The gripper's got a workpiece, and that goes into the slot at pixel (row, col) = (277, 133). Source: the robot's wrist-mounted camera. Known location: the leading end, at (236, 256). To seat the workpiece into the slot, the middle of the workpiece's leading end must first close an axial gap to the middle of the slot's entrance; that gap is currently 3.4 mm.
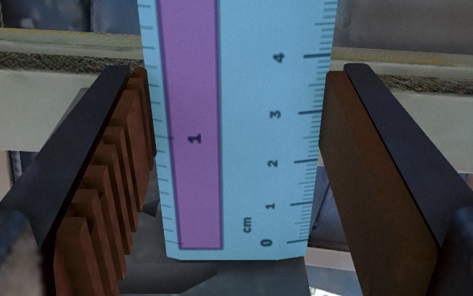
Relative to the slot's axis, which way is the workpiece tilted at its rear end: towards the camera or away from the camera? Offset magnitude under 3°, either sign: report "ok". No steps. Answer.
ok

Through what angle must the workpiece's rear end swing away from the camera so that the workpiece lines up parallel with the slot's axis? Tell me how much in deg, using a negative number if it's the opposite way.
0.2

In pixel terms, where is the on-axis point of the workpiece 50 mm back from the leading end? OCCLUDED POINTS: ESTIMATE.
(237, 23)

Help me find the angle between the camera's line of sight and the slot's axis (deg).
40.8°

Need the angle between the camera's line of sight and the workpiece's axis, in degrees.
41.5°

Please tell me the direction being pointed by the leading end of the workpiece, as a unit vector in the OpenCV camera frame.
[0.00, 0.85, 0.52]

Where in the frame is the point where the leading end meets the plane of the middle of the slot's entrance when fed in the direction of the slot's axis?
(236, 267)

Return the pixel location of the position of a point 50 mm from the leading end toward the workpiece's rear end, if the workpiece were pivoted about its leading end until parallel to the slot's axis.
(236, 22)
